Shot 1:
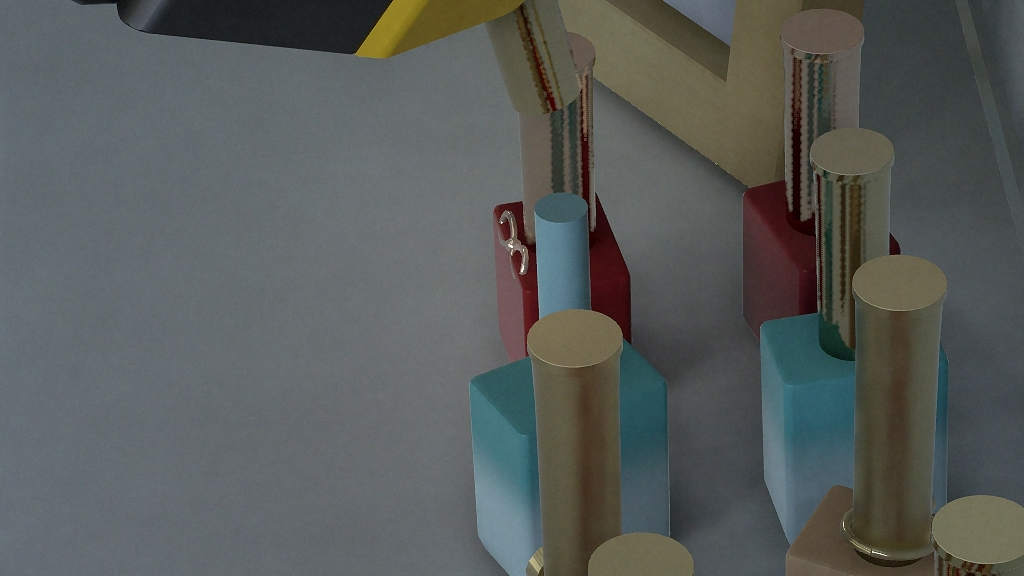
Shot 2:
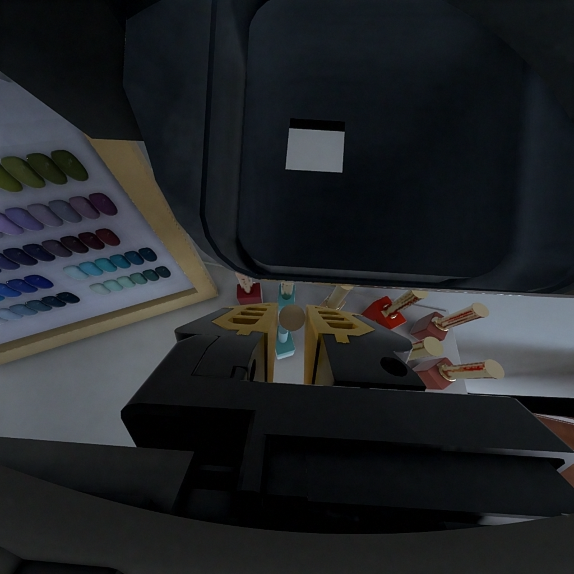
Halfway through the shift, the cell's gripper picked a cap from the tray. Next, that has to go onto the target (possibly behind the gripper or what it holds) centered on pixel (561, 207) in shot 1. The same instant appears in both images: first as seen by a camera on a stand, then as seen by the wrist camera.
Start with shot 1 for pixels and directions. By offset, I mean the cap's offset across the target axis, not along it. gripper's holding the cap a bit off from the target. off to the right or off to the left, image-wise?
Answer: to the left

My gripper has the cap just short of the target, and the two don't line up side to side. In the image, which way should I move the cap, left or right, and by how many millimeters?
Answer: Right, 1.8 mm

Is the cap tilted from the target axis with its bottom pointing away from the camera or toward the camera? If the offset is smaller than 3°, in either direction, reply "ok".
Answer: ok

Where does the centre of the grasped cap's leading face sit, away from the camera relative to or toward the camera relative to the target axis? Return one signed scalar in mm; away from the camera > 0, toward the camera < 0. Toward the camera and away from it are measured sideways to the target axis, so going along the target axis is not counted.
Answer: -5.2

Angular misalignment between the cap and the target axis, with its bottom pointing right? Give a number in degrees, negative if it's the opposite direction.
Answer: +13

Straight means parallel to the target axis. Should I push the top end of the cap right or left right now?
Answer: Right
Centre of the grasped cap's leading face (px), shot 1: (546, 92)
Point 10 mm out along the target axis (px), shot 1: (559, 159)
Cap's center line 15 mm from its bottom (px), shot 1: (523, 20)
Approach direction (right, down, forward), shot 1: [0.04, 0.81, 0.59]
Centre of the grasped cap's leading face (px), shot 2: (290, 323)
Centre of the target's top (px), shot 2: (283, 329)
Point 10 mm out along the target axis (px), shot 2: (283, 326)
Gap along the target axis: 27.2 mm
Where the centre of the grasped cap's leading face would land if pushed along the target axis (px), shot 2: (288, 332)
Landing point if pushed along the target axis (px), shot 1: (551, 225)

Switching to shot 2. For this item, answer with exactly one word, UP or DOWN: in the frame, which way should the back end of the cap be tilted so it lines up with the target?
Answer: UP
